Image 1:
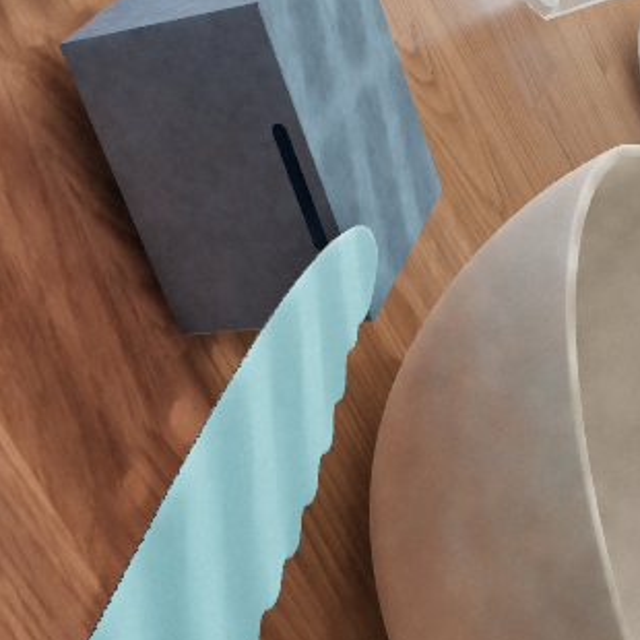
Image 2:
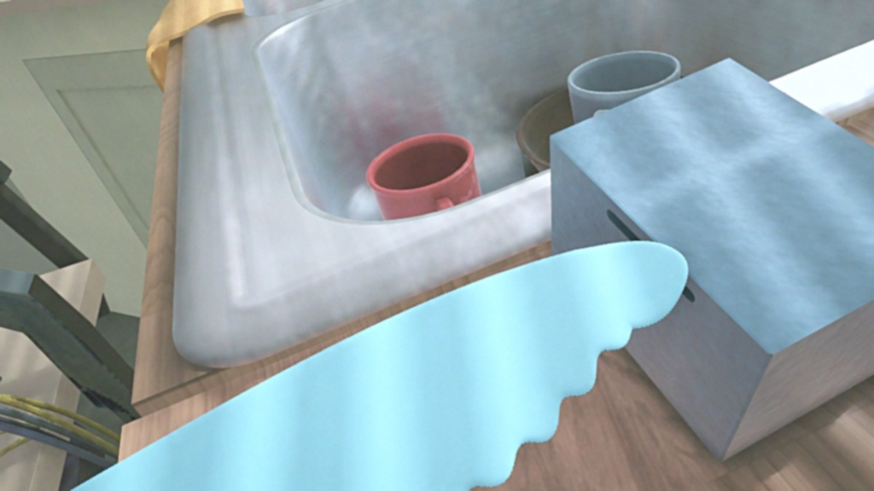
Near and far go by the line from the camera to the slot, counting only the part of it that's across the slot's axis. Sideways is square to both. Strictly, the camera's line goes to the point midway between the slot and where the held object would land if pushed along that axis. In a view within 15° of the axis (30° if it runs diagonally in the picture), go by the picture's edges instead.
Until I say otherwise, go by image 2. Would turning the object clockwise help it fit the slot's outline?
No.
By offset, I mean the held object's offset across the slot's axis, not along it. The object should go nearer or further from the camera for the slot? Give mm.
Further, 18.0 mm.
